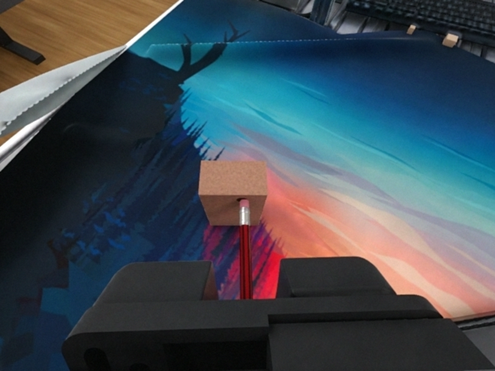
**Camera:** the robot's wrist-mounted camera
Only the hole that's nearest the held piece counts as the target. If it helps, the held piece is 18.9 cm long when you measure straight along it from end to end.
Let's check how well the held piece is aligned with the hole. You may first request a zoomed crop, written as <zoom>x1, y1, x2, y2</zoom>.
<zoom>190, 150, 290, 250</zoom>
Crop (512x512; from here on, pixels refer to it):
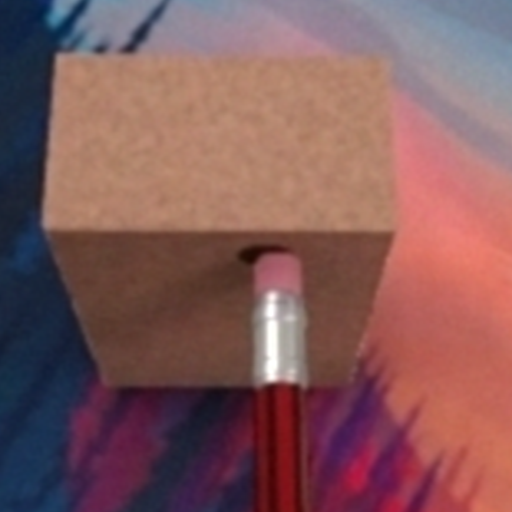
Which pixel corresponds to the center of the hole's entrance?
[265, 255]
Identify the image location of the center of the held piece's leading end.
[277, 261]
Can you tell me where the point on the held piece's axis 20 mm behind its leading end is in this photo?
[280, 378]
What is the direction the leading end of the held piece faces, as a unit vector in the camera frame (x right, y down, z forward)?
[-0.03, -0.85, 0.53]
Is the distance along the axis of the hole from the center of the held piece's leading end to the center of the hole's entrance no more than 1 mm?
yes
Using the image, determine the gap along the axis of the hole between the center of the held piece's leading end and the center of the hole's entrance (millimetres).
1
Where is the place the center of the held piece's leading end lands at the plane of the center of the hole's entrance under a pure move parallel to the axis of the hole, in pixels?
[277, 257]
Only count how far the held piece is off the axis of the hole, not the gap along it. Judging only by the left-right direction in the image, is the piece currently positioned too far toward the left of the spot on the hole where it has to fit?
No
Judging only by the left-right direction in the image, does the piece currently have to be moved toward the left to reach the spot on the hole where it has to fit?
Yes
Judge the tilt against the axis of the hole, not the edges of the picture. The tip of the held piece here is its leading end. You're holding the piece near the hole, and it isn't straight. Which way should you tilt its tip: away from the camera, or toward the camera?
toward
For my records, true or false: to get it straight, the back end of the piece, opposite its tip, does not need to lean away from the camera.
False
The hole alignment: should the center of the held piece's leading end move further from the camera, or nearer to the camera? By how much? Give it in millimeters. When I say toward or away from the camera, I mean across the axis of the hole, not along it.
1 mm nearer
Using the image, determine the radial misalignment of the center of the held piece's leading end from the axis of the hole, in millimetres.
2
